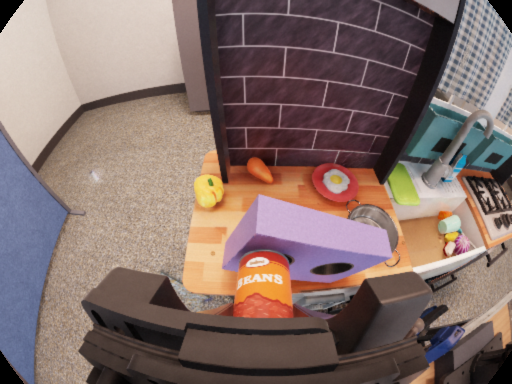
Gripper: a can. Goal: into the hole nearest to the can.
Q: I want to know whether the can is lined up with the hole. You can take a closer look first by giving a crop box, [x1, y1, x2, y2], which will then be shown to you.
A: [190, 210, 320, 340]
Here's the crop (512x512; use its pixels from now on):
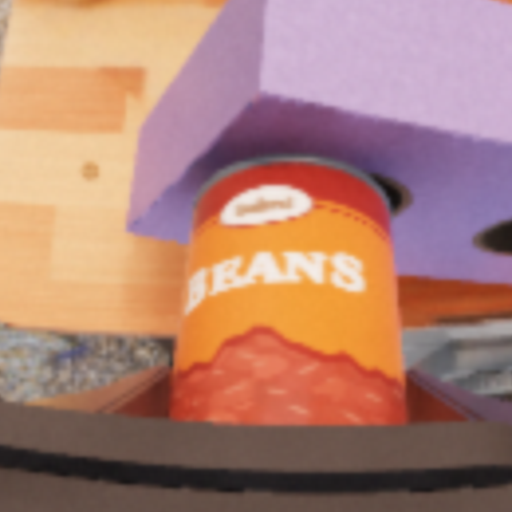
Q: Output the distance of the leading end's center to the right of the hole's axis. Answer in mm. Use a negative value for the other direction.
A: -3.7
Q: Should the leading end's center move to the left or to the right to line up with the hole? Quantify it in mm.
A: right, 3.7 mm
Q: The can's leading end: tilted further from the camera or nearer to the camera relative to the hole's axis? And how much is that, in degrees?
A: further, 23°
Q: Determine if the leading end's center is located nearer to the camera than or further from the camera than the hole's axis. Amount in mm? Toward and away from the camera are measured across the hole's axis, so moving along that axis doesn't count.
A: Hard to tell from this view: probably between 23.0 mm nearer and 9.0 mm nearer. I'd look again from closer, or from another side.
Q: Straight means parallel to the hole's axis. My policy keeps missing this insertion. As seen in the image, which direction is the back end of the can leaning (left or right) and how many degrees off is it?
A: Right, 2 degrees
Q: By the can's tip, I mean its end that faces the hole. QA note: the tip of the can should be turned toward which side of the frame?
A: Right
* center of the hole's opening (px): (308,200)
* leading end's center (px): (291,219)
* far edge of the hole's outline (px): (306,226)
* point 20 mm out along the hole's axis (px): (304,278)
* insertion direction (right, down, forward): [0.06, -0.80, 0.60]
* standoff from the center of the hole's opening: 9.8 mm
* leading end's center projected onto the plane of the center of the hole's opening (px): (293,179)
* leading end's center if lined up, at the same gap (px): (306,238)
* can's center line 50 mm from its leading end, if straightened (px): (278,439)
